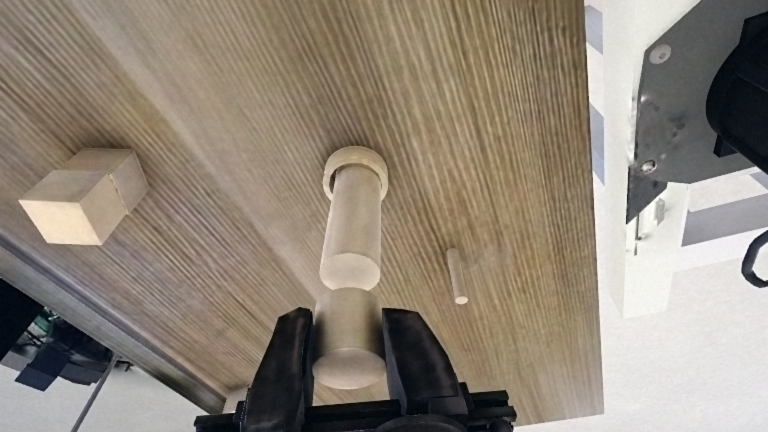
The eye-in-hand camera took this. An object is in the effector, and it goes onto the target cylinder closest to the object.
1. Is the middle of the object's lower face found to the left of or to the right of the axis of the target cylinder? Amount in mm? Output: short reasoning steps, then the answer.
Leading end at x=348, y=308, target cylinder at x=350, y=274
Gap along the axis ≈ 18.3 mm
Pushed straight on, it lands at x=350, y=277
Its miss has a component of 1.1 px right
Scale that way ≈ 2.11 px/mm
Offset = 1.1 / 2.11 = 0.5 mm
=> 0.5 mm right

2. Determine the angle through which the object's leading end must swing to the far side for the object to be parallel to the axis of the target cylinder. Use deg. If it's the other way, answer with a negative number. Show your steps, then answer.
If it were straight, the object would be seen about 54° from end-on
It's seen about 53° from end-on
Its rear end leans 54 - 53 = 1° to the near side, so its leading end points to the far side
=> -1

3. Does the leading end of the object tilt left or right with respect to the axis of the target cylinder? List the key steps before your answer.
Leading end at x=348, y=308
20 mm back along its center line: x=349, y=349
If it were straight, that would be at x=345, y=350
The difference has a component of 3.8 px right
At about 2.5 px/mm, that's 3.8 / 2.5 = 1.5 mm
Its rear end leans asin(1.5 / 20) = 4° that way, so its leading end points left
=> left

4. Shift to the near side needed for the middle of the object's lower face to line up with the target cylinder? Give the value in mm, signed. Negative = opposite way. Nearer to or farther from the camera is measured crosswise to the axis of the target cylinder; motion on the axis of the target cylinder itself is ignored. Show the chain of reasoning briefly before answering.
Leading end at x=348, y=308, target cylinder at x=350, y=274
Gap along the axis ≈ 18.3 mm
Pushed straight on, it lands at x=350, y=277
Its miss has a component of 2.4 px to the far side
Scale that way ≈ 1.4 px/mm
Offset = 2.4 / 1.4 = 1.7 mm
=> +1.7

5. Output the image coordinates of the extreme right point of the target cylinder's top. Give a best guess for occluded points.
x=380, y=276

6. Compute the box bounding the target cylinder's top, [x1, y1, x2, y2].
[319, 253, 380, 294]

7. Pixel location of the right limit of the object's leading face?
x=381, y=308

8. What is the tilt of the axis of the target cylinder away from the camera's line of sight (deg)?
49

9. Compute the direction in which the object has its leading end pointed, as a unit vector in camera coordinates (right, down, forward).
[-0.09, -0.63, 0.77]

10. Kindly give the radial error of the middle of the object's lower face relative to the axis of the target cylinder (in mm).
1.8
